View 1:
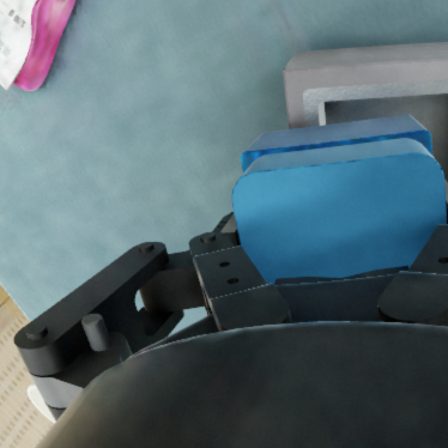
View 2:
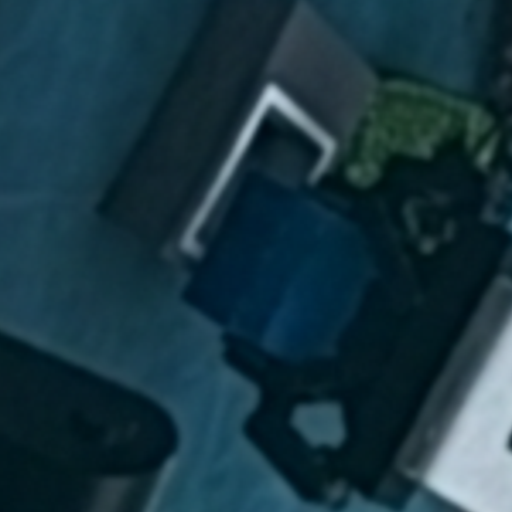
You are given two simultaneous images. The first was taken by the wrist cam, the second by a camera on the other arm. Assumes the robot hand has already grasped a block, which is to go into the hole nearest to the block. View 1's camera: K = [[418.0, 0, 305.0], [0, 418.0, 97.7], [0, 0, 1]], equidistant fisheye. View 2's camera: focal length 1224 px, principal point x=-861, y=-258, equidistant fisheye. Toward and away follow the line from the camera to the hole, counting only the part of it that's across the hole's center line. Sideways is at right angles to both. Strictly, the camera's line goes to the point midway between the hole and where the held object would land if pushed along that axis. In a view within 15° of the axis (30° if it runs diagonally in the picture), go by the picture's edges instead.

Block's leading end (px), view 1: x=345, y=195
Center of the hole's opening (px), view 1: x=401, y=171
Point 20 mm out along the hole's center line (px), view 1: x=407, y=192
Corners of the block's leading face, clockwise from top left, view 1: x=260, y=132, x=411, y=113, x=422, y=251, x=283, y=266
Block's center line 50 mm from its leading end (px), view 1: x=345, y=248
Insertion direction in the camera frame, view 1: [0.10, -0.25, 0.96]
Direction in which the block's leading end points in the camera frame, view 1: [0.09, -0.10, 0.99]
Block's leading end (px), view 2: x=250, y=252
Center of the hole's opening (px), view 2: x=262, y=193
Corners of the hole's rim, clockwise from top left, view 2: x=269, y=99, x=326, y=150, x=253, y=279, x=191, y=238
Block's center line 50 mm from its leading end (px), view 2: x=316, y=290
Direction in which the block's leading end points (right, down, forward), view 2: [0.16, 0.02, 0.99]
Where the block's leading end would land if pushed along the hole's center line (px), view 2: x=239, y=246
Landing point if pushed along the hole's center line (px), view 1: x=345, y=187

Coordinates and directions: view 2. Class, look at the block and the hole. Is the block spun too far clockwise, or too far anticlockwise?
anticlockwise

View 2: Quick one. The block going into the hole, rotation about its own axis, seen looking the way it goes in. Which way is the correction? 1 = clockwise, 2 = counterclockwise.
1

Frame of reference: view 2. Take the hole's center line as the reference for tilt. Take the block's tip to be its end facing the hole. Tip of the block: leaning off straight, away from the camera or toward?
Away

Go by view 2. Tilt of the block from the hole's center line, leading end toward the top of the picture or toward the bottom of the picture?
Down

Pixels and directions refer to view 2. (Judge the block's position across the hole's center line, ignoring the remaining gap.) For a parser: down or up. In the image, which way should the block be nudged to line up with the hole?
up

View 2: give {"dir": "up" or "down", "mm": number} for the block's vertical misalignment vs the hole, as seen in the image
{"dir": "down", "mm": 25.1}
